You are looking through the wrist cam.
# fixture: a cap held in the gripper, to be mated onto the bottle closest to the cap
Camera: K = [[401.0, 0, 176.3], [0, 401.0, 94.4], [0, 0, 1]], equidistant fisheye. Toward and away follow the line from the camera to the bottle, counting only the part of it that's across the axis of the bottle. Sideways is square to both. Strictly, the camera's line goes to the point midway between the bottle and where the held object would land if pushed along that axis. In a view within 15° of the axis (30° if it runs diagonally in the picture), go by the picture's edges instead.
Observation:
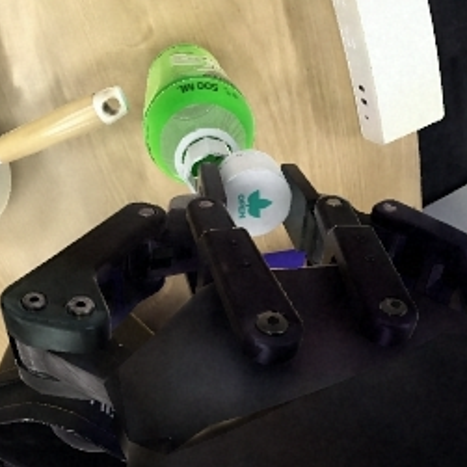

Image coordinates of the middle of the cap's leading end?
(247, 182)

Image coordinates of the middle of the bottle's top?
(212, 176)

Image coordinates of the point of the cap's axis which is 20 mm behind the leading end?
(254, 203)

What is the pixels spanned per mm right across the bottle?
2.3

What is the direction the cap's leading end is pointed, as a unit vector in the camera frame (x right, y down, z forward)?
[0.01, -0.22, 0.98]

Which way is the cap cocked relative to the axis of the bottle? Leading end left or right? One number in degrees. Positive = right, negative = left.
2

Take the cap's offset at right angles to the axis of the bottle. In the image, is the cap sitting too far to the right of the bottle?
Yes

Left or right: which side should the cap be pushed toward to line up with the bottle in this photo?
left
